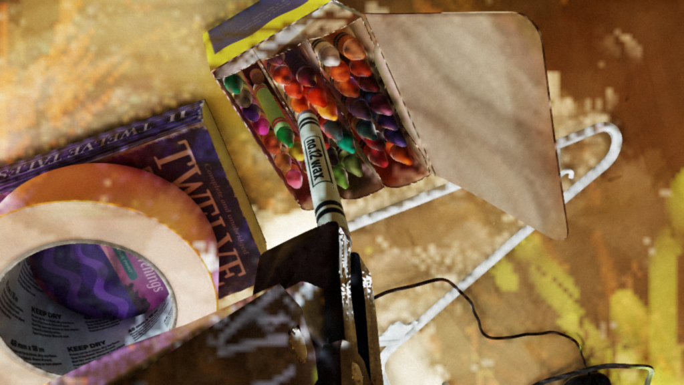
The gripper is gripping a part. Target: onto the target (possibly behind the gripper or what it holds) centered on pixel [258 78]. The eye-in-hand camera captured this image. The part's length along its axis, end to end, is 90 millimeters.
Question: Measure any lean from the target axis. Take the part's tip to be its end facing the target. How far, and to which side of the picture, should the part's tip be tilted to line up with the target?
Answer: 8° to the left
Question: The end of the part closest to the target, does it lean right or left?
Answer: It leans right.
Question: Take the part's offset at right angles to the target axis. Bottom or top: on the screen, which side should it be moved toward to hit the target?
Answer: bottom
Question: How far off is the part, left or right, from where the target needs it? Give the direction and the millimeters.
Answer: 5.8 mm right
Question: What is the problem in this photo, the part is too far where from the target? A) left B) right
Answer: B
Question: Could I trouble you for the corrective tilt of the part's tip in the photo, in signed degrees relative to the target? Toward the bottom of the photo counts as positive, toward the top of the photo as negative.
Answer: +3°
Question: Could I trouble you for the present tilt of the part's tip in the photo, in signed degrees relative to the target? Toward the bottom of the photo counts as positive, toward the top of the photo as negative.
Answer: -3°
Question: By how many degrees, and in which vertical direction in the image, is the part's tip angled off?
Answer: 3° up
